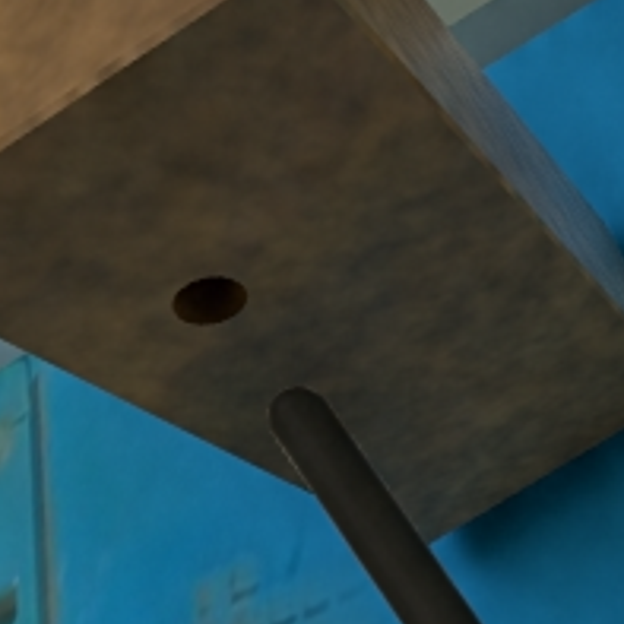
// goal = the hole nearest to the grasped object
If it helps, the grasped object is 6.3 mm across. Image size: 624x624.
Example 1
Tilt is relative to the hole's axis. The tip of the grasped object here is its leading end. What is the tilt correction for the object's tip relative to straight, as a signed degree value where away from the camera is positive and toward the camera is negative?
+9°
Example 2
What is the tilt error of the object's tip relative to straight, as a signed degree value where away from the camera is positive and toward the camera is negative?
-9°
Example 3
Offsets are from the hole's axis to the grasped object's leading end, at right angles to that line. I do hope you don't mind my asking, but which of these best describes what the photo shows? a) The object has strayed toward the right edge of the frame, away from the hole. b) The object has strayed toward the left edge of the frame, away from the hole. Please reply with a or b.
a
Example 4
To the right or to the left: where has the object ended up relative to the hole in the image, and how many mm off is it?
To the right, 3.9 mm
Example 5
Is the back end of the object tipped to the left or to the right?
right
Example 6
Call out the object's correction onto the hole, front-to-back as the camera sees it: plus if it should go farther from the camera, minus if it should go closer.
-6.4 mm
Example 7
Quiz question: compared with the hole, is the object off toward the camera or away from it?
Away from it
